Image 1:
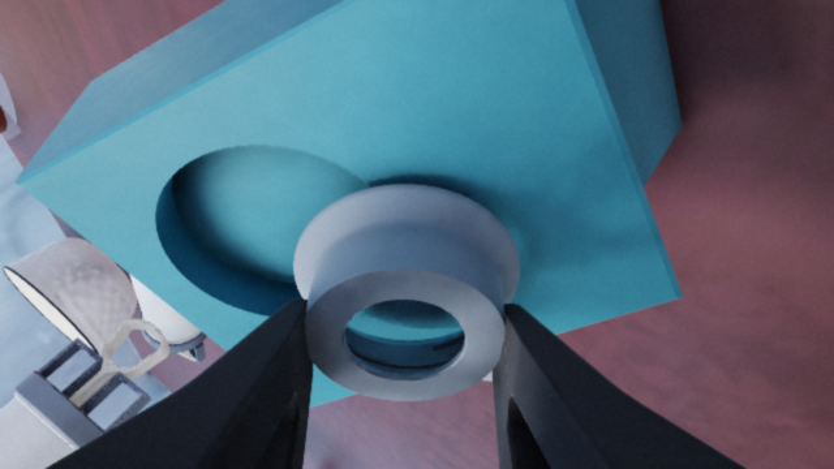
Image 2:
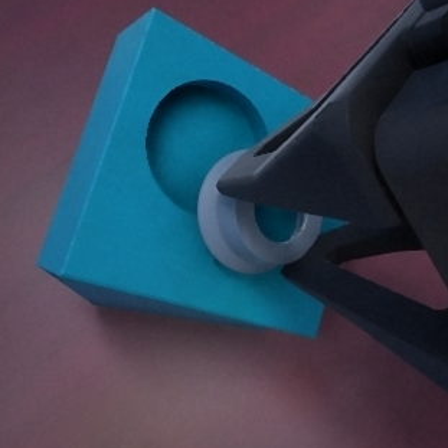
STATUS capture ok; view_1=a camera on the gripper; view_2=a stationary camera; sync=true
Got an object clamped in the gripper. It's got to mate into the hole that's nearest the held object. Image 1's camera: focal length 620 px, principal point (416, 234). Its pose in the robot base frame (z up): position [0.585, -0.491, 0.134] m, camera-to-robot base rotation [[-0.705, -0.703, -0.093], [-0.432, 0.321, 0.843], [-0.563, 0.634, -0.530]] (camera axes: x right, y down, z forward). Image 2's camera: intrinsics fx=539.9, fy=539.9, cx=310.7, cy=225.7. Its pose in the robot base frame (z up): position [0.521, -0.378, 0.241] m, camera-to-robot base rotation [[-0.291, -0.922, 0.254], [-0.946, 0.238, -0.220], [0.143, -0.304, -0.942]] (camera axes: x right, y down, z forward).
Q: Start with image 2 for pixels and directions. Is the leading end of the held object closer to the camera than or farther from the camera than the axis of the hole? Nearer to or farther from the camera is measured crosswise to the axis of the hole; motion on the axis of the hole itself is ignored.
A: farther
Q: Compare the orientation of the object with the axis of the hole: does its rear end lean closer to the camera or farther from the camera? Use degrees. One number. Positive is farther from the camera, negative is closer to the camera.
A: 2
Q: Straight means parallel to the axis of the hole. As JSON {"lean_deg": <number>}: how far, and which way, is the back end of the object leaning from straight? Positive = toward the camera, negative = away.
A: {"lean_deg": -2}
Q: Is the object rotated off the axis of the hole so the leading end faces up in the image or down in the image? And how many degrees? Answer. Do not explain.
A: down, 2°
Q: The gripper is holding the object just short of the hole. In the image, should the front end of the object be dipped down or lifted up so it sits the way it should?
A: up
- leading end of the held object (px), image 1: (406, 273)
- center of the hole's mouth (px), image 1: (279, 243)
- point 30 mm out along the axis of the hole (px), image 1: (241, 398)
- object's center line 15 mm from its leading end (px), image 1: (404, 342)
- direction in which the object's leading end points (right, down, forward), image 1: [0.01, -0.65, 0.76]
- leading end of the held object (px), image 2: (253, 211)
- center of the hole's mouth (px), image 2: (213, 149)
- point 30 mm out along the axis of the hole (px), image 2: (267, 140)
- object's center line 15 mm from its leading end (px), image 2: (281, 210)
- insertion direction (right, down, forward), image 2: [-0.60, -0.04, 0.80]
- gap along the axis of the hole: 3.2 mm
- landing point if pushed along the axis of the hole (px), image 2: (247, 211)
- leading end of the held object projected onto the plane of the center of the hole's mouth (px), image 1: (407, 260)
